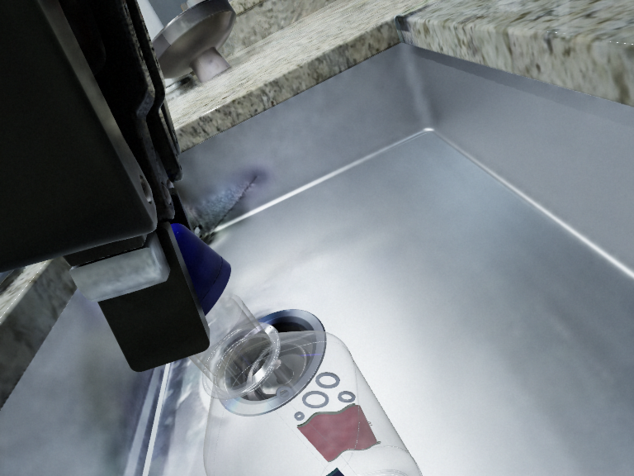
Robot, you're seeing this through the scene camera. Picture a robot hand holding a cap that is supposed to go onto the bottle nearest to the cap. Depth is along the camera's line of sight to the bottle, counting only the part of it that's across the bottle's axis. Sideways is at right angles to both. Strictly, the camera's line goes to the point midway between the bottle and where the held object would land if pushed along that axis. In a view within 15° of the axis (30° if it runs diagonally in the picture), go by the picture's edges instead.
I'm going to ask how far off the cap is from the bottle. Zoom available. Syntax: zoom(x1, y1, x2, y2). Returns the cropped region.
zoom(90, 230, 250, 390)
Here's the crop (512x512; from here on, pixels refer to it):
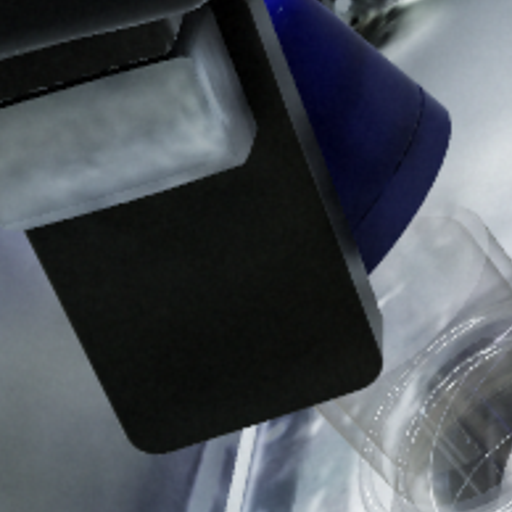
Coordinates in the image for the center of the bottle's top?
(382, 292)
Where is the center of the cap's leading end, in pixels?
(340, 225)
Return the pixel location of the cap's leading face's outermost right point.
(444, 106)
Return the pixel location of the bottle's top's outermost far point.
(344, 246)
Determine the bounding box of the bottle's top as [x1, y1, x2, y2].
[277, 203, 488, 392]
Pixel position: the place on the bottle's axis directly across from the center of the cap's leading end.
(325, 224)
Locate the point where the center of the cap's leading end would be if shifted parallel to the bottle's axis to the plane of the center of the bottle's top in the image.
(397, 293)
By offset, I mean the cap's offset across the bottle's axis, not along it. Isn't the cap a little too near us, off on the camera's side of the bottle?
Yes
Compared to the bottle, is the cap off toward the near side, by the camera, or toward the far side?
Toward the near side, 2.1 mm.
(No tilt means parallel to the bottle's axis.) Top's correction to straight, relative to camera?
10° toward the camera.
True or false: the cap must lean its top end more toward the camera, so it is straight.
True
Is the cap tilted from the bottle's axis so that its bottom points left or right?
right
